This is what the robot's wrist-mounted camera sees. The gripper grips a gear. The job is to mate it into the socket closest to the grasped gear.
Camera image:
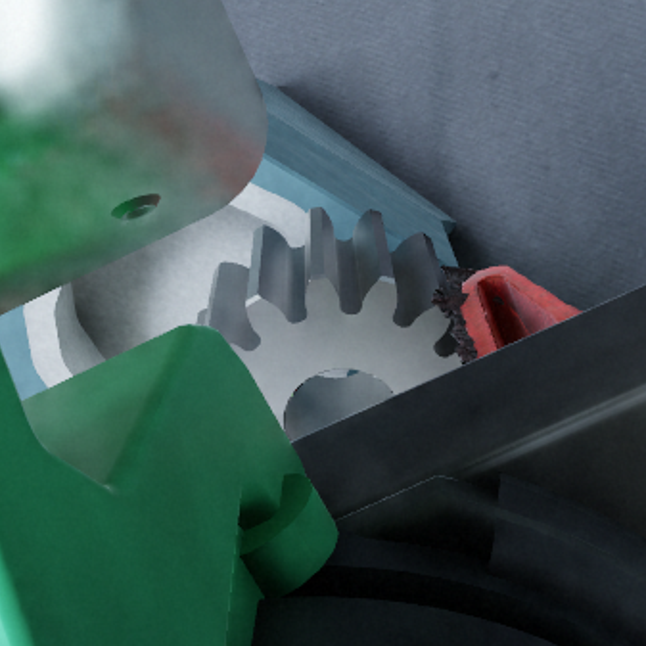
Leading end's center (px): (336, 333)
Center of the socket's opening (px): (195, 326)
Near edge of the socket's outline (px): (194, 199)
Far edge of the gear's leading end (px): (330, 451)
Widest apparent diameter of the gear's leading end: 273 px
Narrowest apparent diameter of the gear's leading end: 244 px
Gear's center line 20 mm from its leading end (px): (341, 400)
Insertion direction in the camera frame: [-0.12, -0.40, 0.91]
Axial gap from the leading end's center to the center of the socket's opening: 19.2 mm
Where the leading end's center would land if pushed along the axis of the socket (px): (330, 280)

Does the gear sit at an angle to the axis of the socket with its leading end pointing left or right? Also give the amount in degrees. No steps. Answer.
Right, 1°

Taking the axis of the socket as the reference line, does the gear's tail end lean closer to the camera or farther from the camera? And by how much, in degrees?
Closer, 1°

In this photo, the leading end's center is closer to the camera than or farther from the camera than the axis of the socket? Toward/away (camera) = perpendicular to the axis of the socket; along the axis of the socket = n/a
Closer
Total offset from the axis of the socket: 24.5 mm
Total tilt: 2°
